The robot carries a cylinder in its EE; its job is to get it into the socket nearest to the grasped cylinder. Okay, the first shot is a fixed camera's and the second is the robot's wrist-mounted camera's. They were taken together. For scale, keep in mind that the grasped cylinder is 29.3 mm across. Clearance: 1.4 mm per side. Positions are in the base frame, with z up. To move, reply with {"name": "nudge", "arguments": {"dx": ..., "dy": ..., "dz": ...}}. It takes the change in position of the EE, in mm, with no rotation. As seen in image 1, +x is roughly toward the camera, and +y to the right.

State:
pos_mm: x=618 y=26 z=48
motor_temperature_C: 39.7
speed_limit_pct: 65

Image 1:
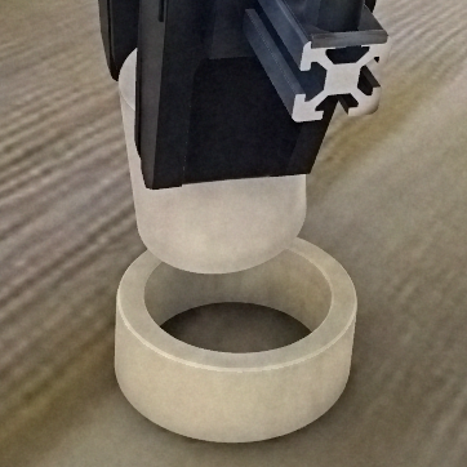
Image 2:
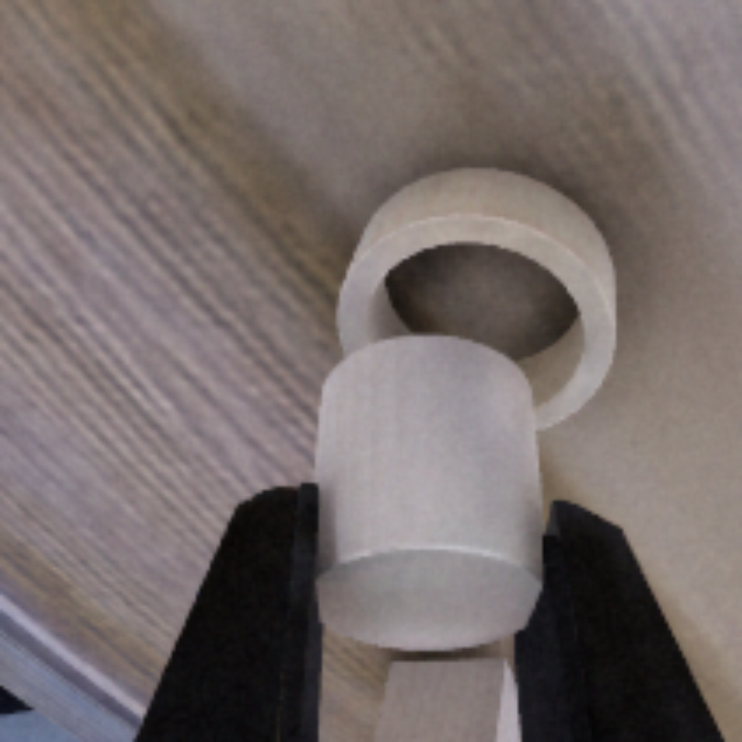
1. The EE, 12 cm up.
{"name": "nudge", "arguments": {"dx": 0, "dy": 0, "dz": 120}}
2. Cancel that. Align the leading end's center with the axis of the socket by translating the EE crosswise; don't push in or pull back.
{"name": "nudge", "arguments": {"dx": 4, "dy": 4, "dz": 0}}
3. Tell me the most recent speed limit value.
65%
